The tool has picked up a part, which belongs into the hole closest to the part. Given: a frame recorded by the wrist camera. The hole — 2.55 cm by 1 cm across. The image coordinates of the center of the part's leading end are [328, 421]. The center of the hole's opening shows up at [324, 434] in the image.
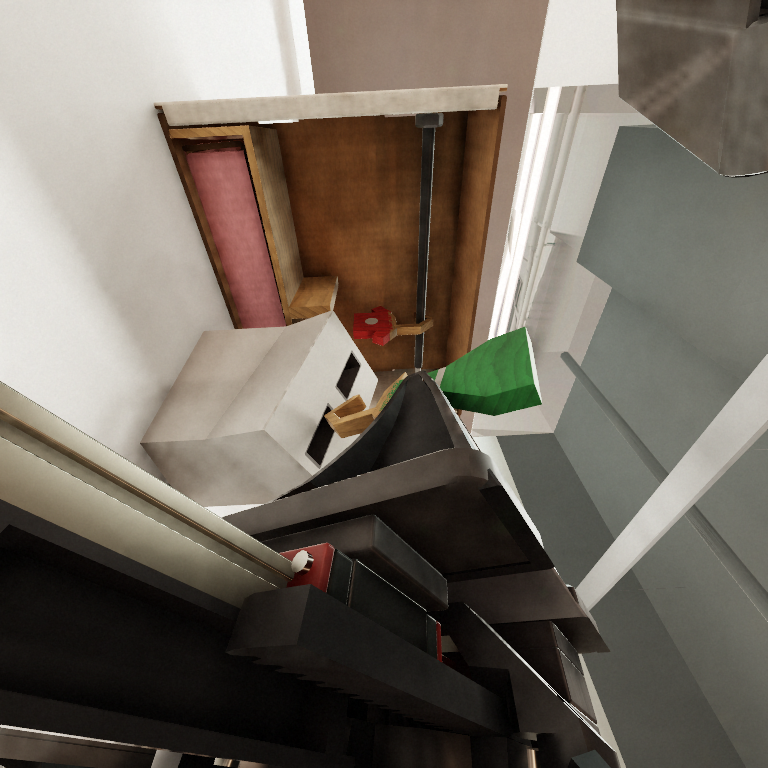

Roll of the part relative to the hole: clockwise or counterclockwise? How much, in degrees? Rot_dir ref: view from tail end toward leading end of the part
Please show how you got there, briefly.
Across its leading end, its midline runs from [324, 415] to [332, 428]
Matched to the hole, that would run from [323, 416] to [332, 426]
So it's rolled about 15° clockwise
=> 15 degrees clockwise

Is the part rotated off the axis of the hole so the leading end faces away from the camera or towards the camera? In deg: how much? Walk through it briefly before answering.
If it were straight, the part would be seen about 52° from end-on
It's seen about 51° from end-on
Its tail end leans 52 - 51 = 1° towards the camera, so its leading end points away from the camera
=> 1 degree away

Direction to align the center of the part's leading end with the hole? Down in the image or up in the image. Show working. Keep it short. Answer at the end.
Leading end at [328, 421], hole at [324, 434]
Gap along the axis ≈ 3.1 mm
Pushed straight in, it lands at [322, 422]
Its miss has a component of 11.7 px up in the image
Scale that way ≈ 2.29 px/mm
Offset = 11.7 / 2.29 = 5.1 mm
=> Down

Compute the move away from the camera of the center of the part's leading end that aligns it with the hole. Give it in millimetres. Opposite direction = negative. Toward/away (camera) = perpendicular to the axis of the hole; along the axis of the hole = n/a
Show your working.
Leading end at [328, 421], hole at [324, 434]
Gap along the axis ≈ 3.1 mm
Pushed straight in, it lands at [322, 422]
Its miss has a component of 0.0 px away from the camera
Scale that way ≈ 1.46 px/mm
Offset = 0.0 / 1.46 = 0.0 mm
=> 0.0

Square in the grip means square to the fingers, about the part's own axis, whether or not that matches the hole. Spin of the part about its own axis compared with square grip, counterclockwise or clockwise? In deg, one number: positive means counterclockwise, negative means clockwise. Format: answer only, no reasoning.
-15

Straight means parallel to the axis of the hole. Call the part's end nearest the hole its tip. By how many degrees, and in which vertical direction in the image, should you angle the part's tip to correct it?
6° up

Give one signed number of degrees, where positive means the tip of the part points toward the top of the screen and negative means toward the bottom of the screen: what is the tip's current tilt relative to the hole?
-6

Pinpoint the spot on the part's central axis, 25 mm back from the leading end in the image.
[375, 407]

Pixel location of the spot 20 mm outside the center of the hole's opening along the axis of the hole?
[362, 429]

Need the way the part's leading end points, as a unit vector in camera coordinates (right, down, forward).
[-0.84, 0.29, 0.47]

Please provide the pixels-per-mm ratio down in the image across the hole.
2.3
